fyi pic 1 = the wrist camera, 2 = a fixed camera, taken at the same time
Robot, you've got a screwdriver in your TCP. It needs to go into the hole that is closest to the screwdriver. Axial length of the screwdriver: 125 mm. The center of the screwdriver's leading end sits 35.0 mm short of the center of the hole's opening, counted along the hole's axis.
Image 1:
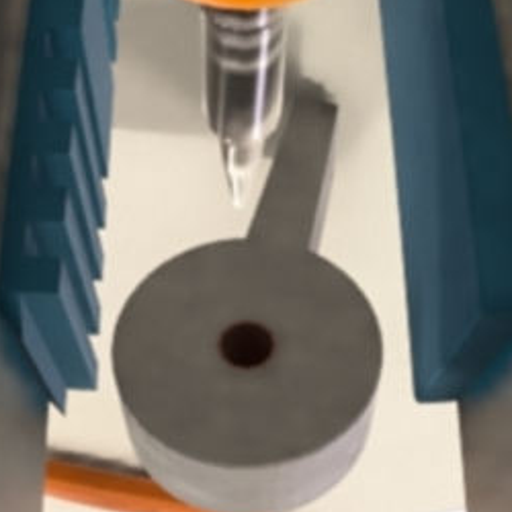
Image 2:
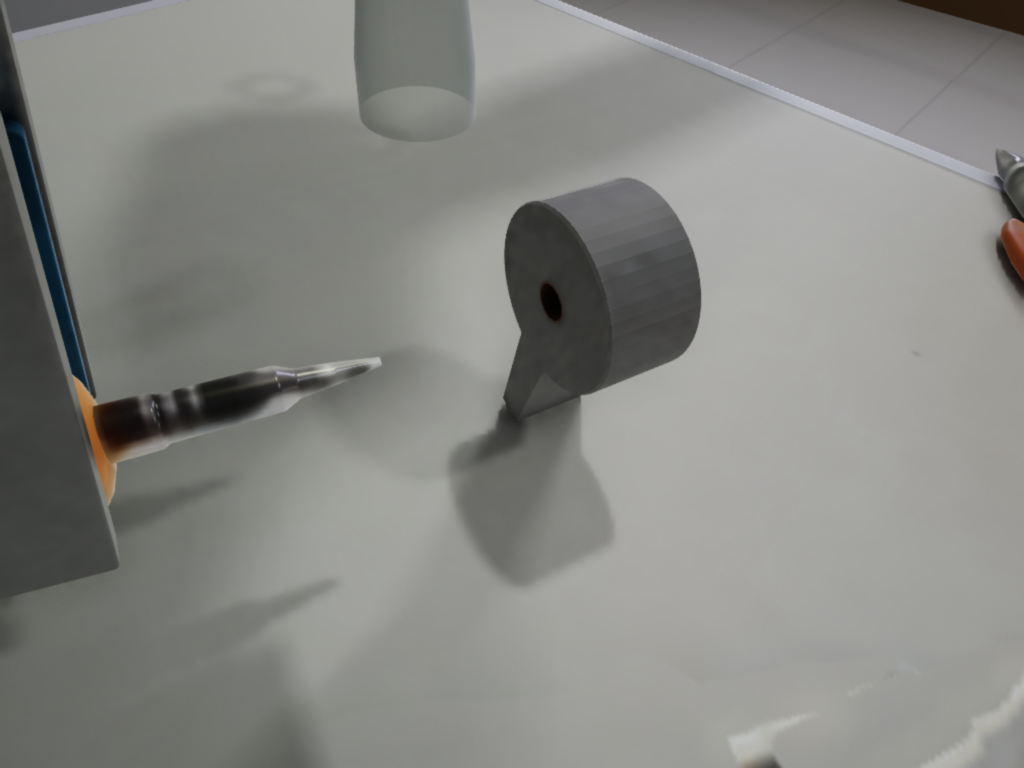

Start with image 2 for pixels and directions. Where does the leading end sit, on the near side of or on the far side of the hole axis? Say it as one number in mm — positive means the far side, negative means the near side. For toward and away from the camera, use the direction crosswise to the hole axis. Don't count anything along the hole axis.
-0.3
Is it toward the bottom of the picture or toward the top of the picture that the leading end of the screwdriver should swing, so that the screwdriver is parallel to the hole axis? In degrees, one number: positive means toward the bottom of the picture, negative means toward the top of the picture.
-4
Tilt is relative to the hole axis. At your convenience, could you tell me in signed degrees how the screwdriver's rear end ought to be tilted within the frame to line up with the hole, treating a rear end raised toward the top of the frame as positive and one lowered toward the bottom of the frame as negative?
-4°
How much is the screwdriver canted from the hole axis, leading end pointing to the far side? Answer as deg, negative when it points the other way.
2
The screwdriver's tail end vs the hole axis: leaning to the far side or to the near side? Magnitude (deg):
Near side, 2 degrees
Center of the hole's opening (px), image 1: (247, 345)
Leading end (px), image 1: (240, 201)
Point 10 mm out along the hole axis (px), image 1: (246, 309)
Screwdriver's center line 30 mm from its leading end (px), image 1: (244, 32)
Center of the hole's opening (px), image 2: (550, 302)
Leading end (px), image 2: (379, 361)
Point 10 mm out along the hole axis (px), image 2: (505, 317)
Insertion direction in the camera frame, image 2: [0.87, -0.33, 0.36]
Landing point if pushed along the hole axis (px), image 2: (552, 303)
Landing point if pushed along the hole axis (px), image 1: (244, 345)
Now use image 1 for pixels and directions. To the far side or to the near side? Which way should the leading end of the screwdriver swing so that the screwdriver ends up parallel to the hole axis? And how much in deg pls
Near side, 4 degrees
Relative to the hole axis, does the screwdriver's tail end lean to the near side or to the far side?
Near side
